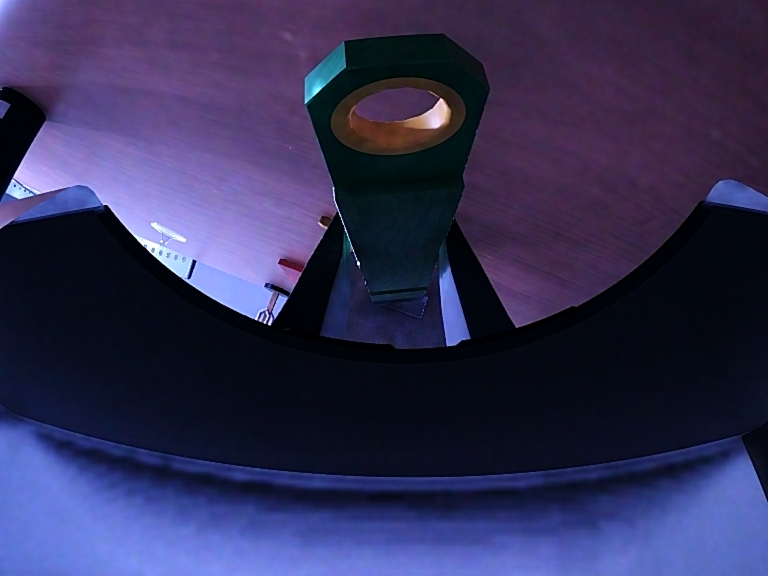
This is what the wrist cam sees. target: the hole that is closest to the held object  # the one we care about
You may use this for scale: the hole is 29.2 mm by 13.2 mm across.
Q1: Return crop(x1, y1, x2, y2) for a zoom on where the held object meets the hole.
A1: crop(310, 220, 450, 360)
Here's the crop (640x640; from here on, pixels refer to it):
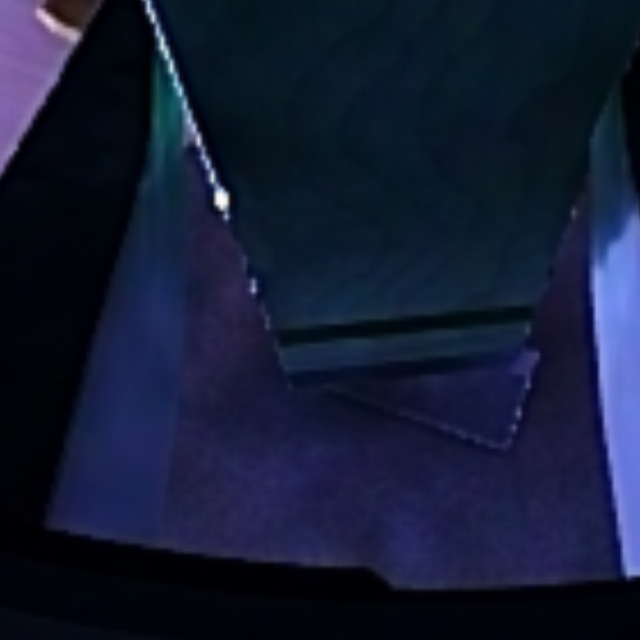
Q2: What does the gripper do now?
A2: Tilt the held object's back end 3° up in the image, pivoting on its leading end. Turn it 25° clockwise, as seen from its back end. Shift the held object 1.6 mm right and 3.8 mm down in the image. Then guide it straight in.
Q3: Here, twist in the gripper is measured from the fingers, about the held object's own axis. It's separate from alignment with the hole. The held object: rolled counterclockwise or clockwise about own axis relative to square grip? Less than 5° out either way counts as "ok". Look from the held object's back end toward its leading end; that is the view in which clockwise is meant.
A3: counterclockwise
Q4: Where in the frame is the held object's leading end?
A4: [399, 331]
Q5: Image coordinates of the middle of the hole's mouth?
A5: [412, 362]
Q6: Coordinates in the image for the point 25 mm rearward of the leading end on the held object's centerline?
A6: [399, 289]
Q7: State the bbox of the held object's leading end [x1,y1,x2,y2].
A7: [282, 272, 516, 390]
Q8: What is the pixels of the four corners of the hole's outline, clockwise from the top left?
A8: [320, 276], [540, 352], [506, 451], [283, 373]
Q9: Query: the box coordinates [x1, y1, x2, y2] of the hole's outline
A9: [283, 276, 540, 451]
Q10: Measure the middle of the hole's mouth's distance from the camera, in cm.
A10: 22.7 cm
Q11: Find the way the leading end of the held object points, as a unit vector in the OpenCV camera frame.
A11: [0.03, 0.19, 0.98]
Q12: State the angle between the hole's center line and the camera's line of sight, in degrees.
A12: 12
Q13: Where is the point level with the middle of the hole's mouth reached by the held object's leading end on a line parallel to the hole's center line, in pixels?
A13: [399, 333]
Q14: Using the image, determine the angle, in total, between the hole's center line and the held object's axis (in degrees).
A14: 3
